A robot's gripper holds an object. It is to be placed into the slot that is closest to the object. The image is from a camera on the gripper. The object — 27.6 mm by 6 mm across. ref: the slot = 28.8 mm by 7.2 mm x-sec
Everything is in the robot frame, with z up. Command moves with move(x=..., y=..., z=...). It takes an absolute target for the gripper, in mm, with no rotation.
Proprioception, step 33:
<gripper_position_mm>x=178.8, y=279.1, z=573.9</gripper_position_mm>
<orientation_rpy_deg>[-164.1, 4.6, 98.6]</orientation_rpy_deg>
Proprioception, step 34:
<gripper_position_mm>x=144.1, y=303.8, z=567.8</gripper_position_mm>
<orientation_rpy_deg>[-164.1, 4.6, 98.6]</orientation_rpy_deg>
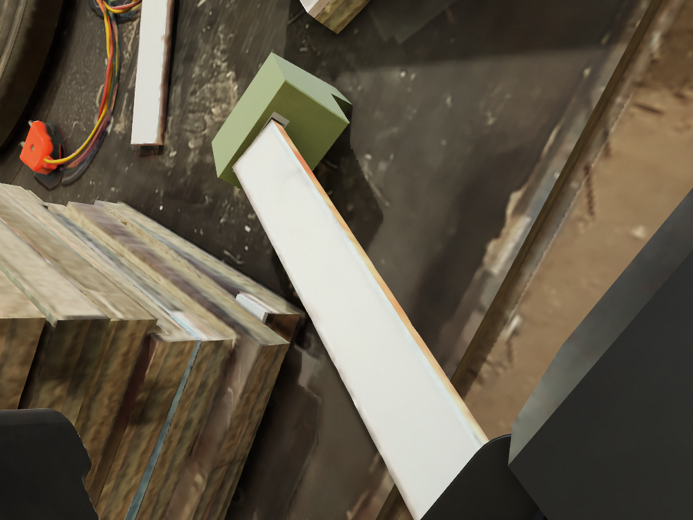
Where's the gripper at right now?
x=144.1, y=303.8, z=567.8
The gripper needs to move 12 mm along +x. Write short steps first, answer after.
Now at x=144.1, y=303.8, z=567.8
Move by x=12.0, y=0.0, z=0.0
x: 144.1 + 12.0 = 156.1
y: 303.8 + 0.0 = 303.8
z: 567.8 + 0.0 = 567.8
Answer: move(x=156.1, y=303.8, z=567.8)
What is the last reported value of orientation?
[-164.1, 4.6, 98.6]
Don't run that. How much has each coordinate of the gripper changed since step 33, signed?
x=-34.7, y=24.7, z=-6.1
